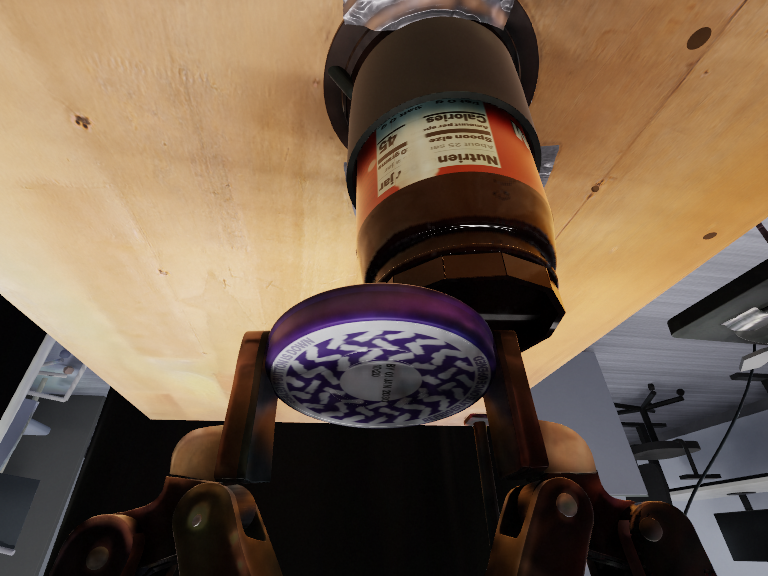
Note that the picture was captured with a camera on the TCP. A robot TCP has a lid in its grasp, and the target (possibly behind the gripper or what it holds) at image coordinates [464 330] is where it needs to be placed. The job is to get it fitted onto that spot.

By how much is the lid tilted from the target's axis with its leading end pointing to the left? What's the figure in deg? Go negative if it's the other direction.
0.4
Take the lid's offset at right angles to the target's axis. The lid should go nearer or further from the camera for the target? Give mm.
Further, 4.1 mm.
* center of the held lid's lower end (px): (380, 356)
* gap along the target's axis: 8.8 mm
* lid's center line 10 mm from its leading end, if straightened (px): (381, 388)
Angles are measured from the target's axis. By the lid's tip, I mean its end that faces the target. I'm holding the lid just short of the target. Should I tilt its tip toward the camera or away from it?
Toward the camera.
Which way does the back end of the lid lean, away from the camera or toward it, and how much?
Toward the camera, 7.7 degrees.
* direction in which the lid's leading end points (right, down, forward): [-0.01, -0.75, 0.66]
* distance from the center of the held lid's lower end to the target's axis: 26.8 mm
